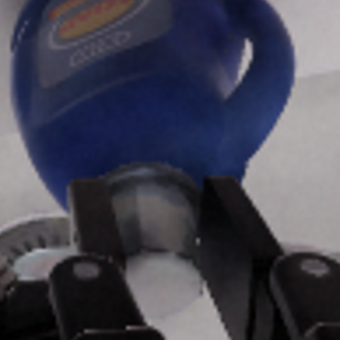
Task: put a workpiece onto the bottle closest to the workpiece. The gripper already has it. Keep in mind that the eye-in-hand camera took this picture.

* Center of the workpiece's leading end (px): (143, 207)
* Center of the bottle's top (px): (150, 200)
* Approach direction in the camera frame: [0.01, -0.58, 0.82]
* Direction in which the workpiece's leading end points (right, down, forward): [0.04, -0.58, 0.82]
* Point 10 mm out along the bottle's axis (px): (155, 230)
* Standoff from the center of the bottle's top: 4.4 mm
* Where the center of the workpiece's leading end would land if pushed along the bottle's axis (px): (141, 195)
